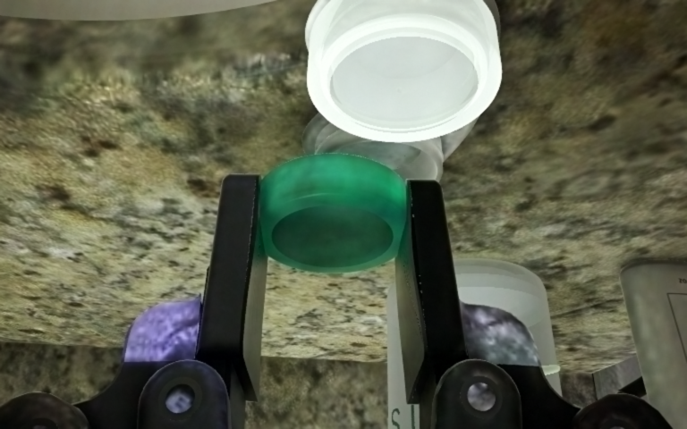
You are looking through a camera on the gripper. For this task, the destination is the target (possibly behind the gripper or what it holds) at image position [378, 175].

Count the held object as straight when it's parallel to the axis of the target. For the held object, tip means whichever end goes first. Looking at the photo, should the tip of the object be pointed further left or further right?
It should be pointed further right.
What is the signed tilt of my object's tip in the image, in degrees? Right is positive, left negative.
-2°
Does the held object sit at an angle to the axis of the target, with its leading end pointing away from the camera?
yes
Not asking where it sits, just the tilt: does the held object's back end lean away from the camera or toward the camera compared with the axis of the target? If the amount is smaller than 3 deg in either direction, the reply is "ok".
toward
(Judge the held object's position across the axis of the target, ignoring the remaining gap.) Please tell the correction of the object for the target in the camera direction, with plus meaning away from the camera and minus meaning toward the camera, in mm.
+0.8 mm
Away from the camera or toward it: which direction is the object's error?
Toward the camera.
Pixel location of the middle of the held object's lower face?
(332, 200)
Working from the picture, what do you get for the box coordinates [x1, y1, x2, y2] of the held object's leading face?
[255, 152, 409, 239]
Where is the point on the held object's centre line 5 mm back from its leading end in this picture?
(332, 221)
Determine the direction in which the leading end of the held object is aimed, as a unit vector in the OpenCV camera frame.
[-0.01, -0.84, 0.55]
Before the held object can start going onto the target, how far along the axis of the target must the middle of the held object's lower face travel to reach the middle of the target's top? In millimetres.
6.5 mm
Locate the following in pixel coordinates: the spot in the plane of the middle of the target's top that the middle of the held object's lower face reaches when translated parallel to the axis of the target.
(333, 172)
